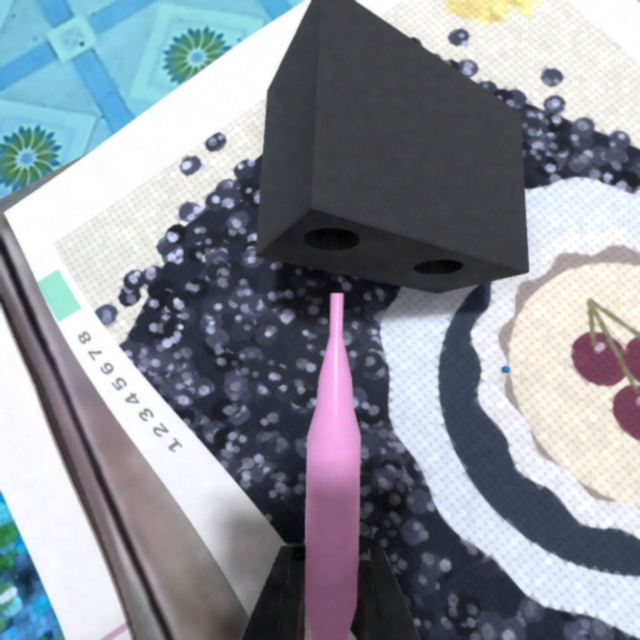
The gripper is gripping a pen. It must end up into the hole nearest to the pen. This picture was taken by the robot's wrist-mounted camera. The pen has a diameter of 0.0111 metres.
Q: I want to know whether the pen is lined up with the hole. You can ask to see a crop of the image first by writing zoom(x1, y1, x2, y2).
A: zoom(130, 180, 480, 530)
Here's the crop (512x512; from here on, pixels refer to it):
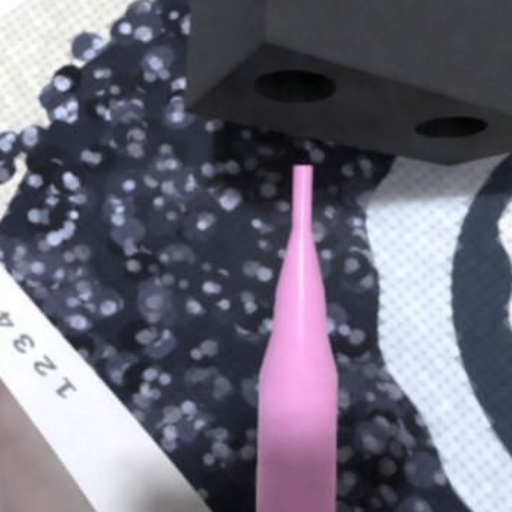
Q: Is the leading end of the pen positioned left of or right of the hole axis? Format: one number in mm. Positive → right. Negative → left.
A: 1.7
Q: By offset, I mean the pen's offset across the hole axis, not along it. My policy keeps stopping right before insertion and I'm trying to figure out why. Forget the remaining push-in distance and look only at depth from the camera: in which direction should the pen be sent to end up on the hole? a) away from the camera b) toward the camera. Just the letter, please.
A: a
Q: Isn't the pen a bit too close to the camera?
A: Yes
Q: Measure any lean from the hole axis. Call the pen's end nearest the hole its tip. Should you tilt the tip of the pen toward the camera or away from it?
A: away
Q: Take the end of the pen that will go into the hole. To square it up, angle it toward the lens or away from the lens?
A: Away from the lens
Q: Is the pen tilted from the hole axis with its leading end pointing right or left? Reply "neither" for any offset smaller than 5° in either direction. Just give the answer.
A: neither
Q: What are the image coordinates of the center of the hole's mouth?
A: [294, 88]
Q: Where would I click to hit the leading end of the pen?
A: [302, 166]
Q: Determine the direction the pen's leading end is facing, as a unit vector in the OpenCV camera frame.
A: [0.02, -1.00, 0.05]
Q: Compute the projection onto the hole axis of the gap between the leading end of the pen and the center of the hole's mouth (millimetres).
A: 13.3 mm
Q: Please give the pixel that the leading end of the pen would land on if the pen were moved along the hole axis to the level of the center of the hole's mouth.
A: [305, 80]
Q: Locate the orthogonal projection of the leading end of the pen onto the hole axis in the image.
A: [291, 170]
